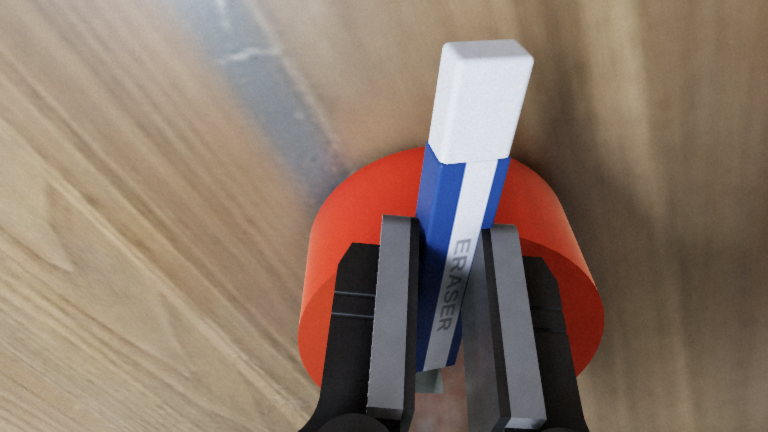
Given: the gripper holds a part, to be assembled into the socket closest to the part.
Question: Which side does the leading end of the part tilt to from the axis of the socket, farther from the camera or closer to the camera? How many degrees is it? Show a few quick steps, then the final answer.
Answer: Leading end at [424, 357]
50 mm back along its center line: [460, 186]
If it were straight, that would be at [461, 180]
The difference has a component of 6.4 px closer to the camera
At about 3.3 px/mm, that's 6.4 / 3.3 = 1.9 mm
Its back end leans asin(1.9 / 50) = 2° that way, so its leading end points farther from the camera
Final answer: farther, 2°
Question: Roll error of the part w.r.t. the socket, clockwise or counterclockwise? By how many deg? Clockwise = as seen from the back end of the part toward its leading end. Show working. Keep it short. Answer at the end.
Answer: Across its leading end, its midline runs from [399, 362] to [450, 352]
Matched to the socket, that would run from [397, 356] to [451, 358]
So it's rolled about 15° counterclockwise
Final answer: counterclockwise, 15°
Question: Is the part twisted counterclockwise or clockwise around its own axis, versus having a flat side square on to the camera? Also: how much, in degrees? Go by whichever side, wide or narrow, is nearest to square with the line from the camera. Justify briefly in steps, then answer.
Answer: Across its leading end, its midline runs from [399, 362] to [450, 352]
Square to the camera, that would run from [398, 351] to [451, 363]
So it's rolled about 28° counterclockwise
Final answer: counterclockwise, 28°
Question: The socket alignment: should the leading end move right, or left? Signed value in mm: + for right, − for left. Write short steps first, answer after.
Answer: Leading end at [424, 357], socket at [414, 377]
Gap along the axis ≈ 7.8 mm
Pushed straight in, it lands at [420, 377]
Its miss has a component of 6.4 px right
Scale that way ≈ 4.24 px/mm
Offset = 6.4 / 4.24 = 1.5 mm
Final answer: -1.5
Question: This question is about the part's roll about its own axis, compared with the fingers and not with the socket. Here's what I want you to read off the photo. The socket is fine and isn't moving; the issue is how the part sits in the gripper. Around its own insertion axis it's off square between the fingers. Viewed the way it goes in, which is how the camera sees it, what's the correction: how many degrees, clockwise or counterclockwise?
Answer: 17 degrees clockwise
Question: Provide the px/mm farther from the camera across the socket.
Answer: 3.5
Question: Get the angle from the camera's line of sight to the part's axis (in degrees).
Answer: 36°
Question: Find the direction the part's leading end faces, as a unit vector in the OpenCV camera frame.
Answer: [-0.07, 0.75, 0.66]
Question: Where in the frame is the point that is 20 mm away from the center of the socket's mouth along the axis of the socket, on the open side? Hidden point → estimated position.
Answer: [425, 322]
